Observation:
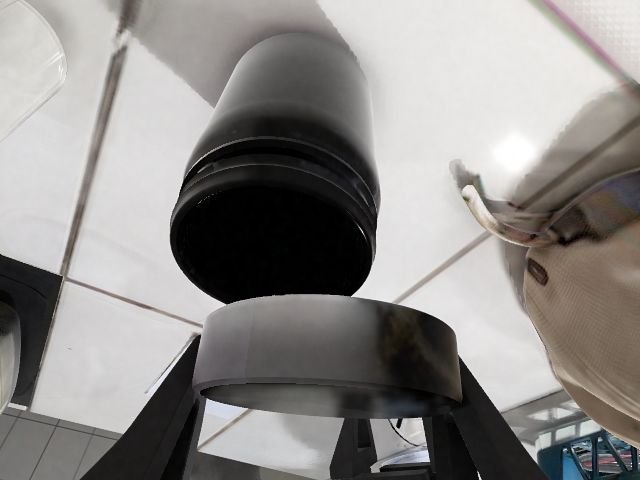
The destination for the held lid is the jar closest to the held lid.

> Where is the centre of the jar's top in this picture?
(271, 260)

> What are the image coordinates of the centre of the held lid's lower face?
(328, 337)

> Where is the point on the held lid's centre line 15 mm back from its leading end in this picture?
(325, 397)

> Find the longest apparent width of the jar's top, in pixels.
206 px

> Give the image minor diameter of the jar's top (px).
136 px

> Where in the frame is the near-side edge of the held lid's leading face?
(346, 294)

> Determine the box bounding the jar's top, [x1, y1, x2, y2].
[168, 178, 373, 317]

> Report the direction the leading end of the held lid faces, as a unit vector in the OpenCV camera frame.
[0.06, -0.88, 0.48]

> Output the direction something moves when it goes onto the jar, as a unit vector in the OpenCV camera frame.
[0.05, -0.71, 0.70]

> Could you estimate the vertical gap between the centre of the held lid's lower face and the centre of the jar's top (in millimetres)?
18.6 mm

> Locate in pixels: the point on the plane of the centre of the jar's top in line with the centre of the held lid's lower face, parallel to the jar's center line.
(330, 283)

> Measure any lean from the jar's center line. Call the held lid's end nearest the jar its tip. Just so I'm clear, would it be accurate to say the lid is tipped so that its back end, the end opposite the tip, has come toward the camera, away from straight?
No

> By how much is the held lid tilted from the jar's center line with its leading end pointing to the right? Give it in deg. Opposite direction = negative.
-1

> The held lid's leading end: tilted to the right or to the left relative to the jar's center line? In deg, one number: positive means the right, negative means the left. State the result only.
-1

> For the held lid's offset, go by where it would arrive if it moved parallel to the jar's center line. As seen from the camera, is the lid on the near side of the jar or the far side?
far
